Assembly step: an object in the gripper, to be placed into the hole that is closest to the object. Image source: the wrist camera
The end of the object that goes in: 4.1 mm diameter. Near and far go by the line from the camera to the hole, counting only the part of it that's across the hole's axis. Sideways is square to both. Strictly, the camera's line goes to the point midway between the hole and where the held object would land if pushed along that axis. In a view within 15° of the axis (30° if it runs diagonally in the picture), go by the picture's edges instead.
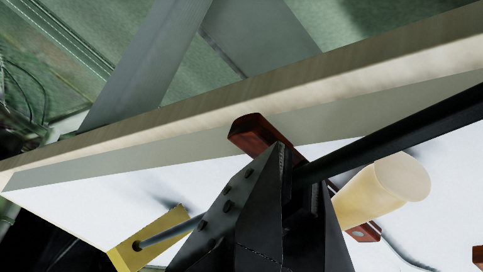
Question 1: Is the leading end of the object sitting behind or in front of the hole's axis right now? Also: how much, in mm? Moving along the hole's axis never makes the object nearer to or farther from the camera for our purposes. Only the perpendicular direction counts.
2.2 mm in front

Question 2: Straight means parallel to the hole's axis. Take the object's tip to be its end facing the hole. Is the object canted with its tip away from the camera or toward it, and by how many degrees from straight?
Tip toward the camera, 4°

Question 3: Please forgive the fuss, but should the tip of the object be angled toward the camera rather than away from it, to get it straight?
No

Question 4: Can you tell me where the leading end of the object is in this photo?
(141, 245)

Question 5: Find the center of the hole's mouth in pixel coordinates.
(137, 245)

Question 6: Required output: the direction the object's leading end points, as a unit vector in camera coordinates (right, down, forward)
[-0.53, 0.34, 0.78]

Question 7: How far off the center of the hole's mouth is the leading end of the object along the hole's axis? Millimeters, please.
13.9 mm

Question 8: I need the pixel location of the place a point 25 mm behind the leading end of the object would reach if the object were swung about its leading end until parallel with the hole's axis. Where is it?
(155, 237)

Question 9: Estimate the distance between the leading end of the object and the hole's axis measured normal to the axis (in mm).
2.3
